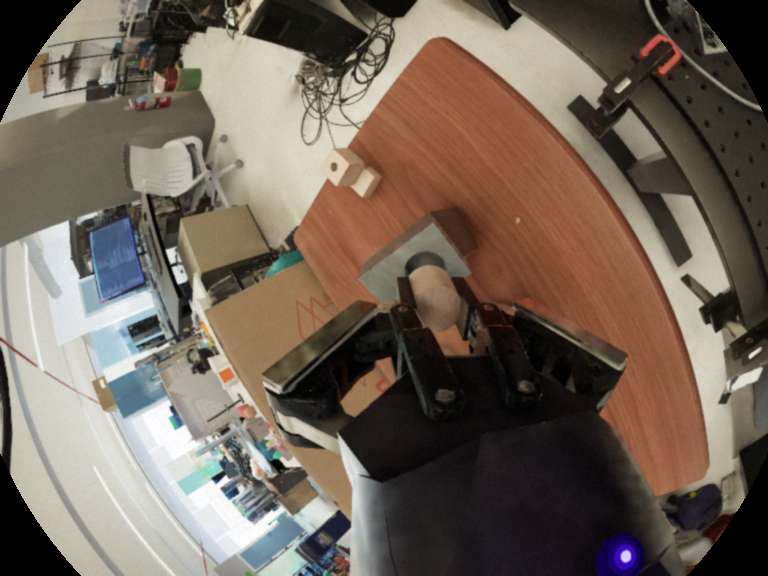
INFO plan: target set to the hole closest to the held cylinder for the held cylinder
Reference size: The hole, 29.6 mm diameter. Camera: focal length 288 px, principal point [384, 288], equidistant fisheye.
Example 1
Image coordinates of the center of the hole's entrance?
[425, 271]
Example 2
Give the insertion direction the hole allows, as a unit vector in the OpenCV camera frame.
[0.07, -0.44, 0.90]
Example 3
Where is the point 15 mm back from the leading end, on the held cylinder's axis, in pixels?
[432, 297]
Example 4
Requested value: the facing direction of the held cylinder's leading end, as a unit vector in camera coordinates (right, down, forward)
[-0.02, -0.42, 0.91]
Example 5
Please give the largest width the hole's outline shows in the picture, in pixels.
43
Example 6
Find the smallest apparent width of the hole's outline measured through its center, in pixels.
39
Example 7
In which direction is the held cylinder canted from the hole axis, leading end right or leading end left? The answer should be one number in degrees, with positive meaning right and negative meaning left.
-5
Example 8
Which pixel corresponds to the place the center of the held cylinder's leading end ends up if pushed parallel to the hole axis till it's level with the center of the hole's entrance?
[426, 271]
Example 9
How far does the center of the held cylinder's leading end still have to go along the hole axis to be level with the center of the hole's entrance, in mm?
23.7 mm
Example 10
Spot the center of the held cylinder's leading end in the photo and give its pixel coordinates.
[428, 286]
